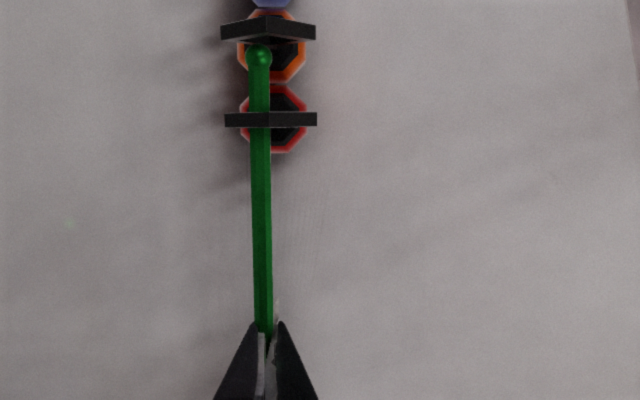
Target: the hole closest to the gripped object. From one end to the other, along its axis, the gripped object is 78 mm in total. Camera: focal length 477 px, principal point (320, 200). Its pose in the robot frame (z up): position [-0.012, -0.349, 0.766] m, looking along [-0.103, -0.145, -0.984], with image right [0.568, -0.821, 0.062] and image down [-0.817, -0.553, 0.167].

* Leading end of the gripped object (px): (258, 43)
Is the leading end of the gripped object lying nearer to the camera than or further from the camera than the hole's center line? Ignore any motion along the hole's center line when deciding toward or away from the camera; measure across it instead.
Nearer
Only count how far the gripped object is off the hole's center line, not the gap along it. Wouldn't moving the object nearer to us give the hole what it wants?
No
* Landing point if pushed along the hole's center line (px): (258, 37)
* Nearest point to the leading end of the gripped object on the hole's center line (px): (268, 45)
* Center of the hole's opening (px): (268, 40)
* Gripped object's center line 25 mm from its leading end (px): (260, 171)
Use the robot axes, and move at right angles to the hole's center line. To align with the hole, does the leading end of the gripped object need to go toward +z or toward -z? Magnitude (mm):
3.0 mm -z
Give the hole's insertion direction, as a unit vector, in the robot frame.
[0.81, 0.58, 0.00]
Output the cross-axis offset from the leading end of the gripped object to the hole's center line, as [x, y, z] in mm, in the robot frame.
[1.1, -1.6, -3.0]
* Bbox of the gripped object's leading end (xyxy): [245, 41, 270, 45]
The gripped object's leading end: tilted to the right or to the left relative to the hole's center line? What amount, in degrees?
1 deg right
